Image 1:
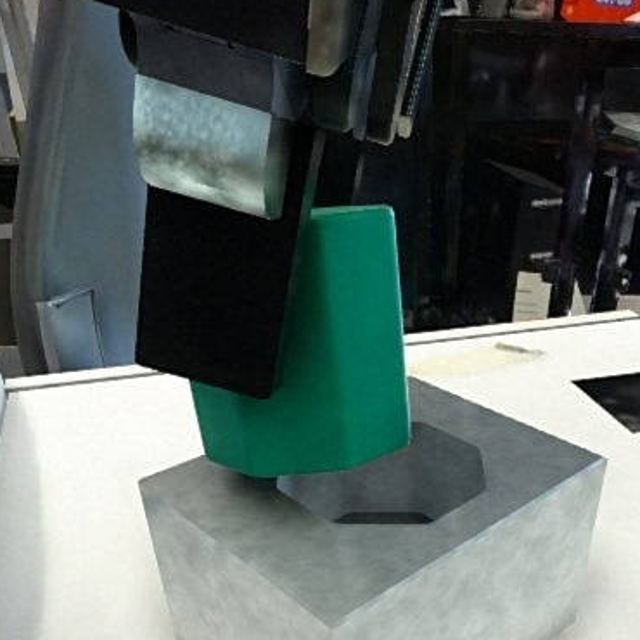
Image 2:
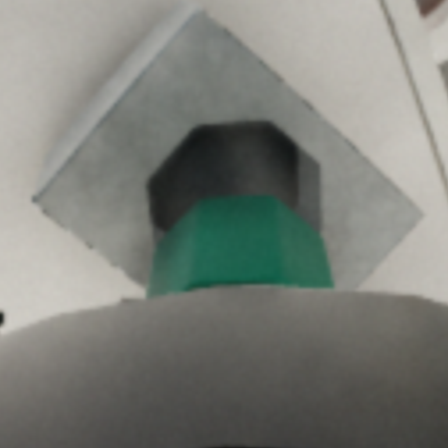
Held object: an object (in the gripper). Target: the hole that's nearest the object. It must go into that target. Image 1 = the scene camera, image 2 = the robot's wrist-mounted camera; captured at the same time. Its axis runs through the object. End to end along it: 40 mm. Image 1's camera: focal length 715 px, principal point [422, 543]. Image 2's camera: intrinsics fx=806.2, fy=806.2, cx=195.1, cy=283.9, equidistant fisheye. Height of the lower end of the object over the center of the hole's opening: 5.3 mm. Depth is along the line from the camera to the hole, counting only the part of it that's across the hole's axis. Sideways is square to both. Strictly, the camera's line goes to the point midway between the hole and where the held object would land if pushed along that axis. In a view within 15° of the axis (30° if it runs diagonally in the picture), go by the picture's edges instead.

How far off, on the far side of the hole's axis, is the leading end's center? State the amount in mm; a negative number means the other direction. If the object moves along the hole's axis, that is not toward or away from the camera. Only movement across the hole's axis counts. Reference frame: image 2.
12.6
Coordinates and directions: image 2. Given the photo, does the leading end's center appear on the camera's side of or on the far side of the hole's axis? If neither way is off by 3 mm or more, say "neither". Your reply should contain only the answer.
Far side
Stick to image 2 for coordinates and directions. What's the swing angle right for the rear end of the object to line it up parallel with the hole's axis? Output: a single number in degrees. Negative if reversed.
10
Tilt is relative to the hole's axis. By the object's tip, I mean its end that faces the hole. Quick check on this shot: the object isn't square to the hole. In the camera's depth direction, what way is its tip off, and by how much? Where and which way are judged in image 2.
Toward the camera, 2°
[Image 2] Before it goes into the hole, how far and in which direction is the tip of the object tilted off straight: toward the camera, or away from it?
2° toward the camera
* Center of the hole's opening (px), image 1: [382, 466]
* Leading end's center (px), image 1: [311, 440]
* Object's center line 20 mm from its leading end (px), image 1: [296, 336]
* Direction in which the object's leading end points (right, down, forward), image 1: [0.07, 0.89, 0.46]
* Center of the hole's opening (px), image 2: [237, 208]
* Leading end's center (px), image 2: [240, 272]
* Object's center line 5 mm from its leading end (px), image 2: [241, 282]
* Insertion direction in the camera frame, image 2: [-0.11, -0.38, 0.92]
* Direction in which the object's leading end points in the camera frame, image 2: [0.04, -0.47, 0.88]
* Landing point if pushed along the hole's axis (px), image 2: [237, 264]
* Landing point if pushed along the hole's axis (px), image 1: [313, 464]
